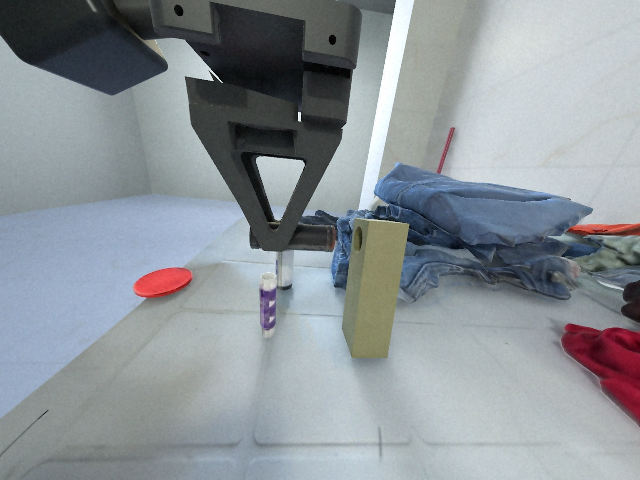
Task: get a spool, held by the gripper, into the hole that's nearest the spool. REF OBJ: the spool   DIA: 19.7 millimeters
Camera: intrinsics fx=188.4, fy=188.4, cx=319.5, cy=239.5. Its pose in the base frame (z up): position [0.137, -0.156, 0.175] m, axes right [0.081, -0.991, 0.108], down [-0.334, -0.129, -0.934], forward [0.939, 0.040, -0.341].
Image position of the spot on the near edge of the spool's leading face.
[335, 239]

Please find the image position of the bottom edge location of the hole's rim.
[356, 252]

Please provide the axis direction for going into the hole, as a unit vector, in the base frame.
[0.17, -0.99, 0.00]

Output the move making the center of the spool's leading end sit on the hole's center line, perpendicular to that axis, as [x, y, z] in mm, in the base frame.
[4.5, 0.8, -0.5]

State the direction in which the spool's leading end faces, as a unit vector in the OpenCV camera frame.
[0.99, 0.05, 0.13]

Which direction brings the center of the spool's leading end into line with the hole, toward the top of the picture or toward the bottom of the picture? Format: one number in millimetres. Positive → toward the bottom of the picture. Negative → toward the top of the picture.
-1.0

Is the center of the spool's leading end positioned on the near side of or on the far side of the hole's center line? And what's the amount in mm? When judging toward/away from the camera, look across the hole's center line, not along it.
Can't tell exactly from this view: probably between 9.0 mm to the near side and 1.0 mm to the far side. A closer look or another angle would help.

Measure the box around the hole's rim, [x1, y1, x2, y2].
[353, 226, 362, 252]

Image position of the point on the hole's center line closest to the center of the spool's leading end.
[331, 237]

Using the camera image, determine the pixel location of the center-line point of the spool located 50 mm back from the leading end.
[262, 235]

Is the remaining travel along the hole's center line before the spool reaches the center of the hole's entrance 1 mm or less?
No

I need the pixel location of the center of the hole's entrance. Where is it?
[357, 239]

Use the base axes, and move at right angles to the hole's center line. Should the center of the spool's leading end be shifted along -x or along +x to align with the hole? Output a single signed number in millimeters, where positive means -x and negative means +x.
-4.5

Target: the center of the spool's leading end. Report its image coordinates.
[332, 239]

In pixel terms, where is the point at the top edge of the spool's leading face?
[333, 225]

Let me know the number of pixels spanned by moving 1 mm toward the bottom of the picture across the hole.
1.3

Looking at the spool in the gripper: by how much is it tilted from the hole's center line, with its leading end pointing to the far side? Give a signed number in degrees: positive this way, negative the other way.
+1

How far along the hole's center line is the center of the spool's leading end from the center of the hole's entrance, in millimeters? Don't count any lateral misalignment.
20.6 mm

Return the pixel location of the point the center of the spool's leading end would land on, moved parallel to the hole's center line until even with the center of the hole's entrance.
[359, 241]

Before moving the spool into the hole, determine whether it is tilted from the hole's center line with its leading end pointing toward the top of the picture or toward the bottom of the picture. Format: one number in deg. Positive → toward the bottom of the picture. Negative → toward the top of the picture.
-1
